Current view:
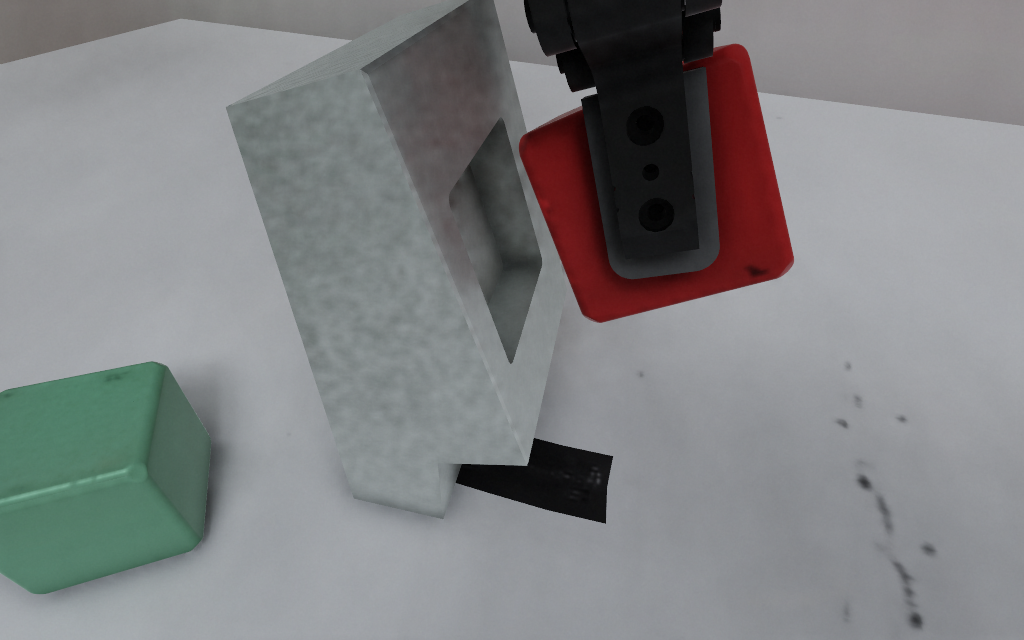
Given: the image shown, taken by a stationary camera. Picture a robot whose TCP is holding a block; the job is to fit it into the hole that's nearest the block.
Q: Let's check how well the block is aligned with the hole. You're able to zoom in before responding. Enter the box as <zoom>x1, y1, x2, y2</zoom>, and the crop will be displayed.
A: <zoom>270, 0, 830, 560</zoom>
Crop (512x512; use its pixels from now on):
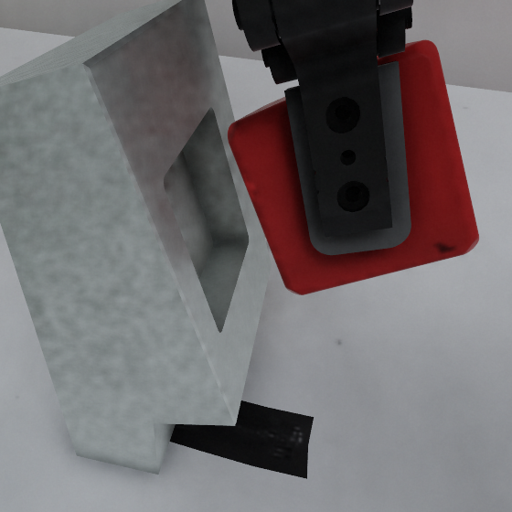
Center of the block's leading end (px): [272, 195]
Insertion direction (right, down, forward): [-0.94, 0.07, 0.34]
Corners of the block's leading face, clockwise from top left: [220, 129], [259, 108], [306, 239], [288, 301]
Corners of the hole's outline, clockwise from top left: [212, 104], [249, 239], [220, 336], [161, 180]
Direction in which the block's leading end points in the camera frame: [-0.88, 0.24, 0.40]
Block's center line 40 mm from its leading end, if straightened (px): [418, 175]
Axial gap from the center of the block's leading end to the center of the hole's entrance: 18.5 mm
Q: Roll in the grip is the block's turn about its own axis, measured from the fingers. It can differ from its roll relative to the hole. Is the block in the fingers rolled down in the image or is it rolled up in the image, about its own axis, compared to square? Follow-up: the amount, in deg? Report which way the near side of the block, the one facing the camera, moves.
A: 0 degrees
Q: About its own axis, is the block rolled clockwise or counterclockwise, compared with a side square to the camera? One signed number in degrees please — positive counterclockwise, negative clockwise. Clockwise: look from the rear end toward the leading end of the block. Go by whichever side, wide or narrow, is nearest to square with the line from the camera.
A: 11
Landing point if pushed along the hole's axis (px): [214, 204]
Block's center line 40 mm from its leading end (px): [414, 146]
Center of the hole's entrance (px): [216, 217]
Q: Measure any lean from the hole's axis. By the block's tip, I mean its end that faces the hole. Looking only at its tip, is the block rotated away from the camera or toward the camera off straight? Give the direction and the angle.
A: Away from the camera, 2°
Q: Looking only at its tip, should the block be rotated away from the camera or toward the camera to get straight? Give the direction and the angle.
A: Toward the camera, 2°
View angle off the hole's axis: 71 degrees
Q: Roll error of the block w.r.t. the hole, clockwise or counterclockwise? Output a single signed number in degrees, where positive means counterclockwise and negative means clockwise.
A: -13
